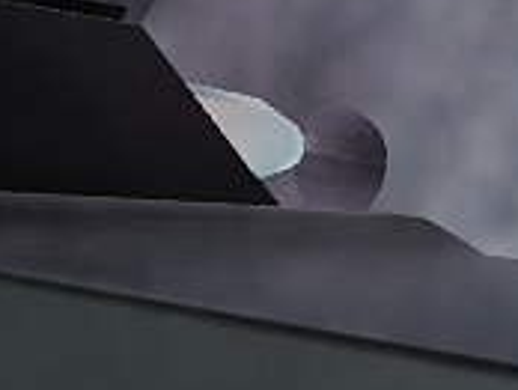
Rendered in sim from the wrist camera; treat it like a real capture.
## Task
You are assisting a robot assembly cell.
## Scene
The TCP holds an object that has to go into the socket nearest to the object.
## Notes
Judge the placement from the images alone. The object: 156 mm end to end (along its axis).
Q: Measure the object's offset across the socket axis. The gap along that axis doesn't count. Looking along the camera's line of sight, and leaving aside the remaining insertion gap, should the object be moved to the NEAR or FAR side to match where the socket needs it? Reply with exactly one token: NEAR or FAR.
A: NEAR
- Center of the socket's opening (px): (339,160)
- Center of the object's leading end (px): (287,145)
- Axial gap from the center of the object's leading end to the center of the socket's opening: 4 mm
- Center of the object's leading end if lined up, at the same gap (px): (305,153)
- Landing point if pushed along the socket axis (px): (320,151)
